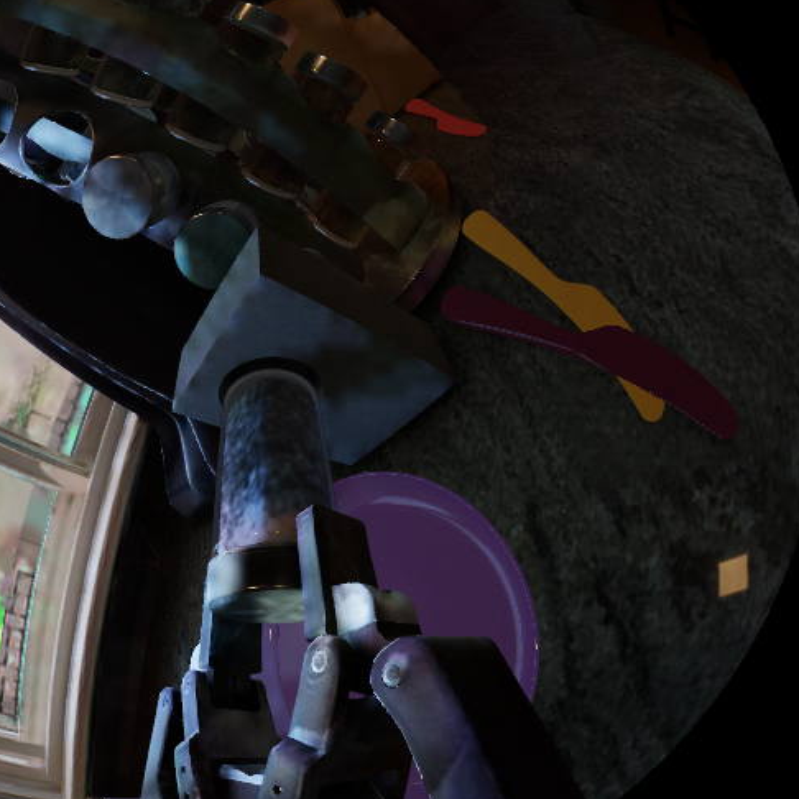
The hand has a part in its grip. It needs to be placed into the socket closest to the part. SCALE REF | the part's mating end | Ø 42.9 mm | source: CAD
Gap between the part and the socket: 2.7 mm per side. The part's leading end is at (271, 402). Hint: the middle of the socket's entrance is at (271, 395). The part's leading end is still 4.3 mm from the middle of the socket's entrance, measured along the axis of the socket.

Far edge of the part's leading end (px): (272, 433)
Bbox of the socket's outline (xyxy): [218, 356, 323, 427]
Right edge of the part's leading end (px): (316, 400)
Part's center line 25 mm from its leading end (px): (272, 445)
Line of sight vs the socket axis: 49°
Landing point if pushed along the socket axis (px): (270, 395)
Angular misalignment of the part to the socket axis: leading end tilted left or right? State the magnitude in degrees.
1° right
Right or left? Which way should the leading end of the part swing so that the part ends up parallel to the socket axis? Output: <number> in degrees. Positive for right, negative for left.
-1
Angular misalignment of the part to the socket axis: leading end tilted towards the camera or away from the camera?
Away
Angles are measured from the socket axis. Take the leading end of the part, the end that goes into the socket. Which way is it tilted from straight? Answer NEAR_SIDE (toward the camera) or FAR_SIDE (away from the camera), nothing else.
FAR_SIDE
